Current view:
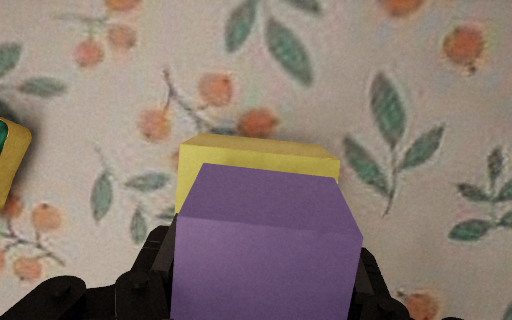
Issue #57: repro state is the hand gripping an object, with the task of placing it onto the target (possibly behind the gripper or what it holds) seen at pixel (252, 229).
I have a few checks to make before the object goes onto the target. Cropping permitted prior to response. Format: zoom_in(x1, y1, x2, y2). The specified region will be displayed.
zoom_in(100, 10, 410, 320)
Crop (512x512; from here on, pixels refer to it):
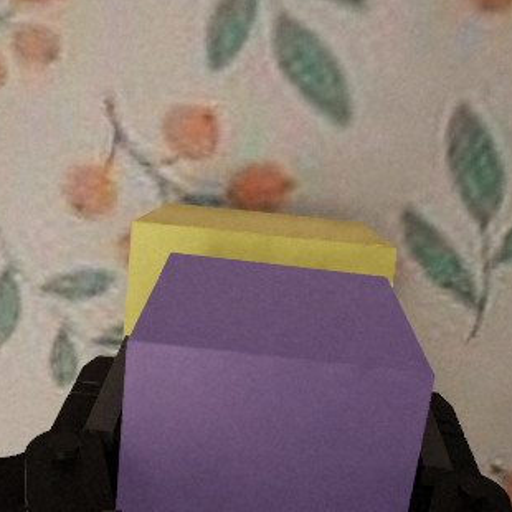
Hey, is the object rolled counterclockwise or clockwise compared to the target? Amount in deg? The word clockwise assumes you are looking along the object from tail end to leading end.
1 deg clockwise
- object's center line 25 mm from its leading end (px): (265, 417)
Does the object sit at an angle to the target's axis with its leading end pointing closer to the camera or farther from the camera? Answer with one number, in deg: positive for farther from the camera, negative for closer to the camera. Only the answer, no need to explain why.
-9
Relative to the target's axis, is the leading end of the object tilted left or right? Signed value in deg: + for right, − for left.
1
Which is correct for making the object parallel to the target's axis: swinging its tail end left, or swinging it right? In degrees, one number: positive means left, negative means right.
-1
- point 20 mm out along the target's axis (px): (251, 387)
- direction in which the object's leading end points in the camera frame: [0.02, -0.28, 0.96]
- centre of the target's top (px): (251, 362)
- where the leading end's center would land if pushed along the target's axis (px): (265, 341)
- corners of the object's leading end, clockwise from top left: (170, 251), (387, 276), (354, 466), (154, 444)
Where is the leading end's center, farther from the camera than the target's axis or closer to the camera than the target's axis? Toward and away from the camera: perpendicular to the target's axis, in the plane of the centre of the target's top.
closer
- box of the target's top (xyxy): [110, 219, 398, 498]
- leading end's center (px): (266, 363)
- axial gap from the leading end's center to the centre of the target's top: 20 mm
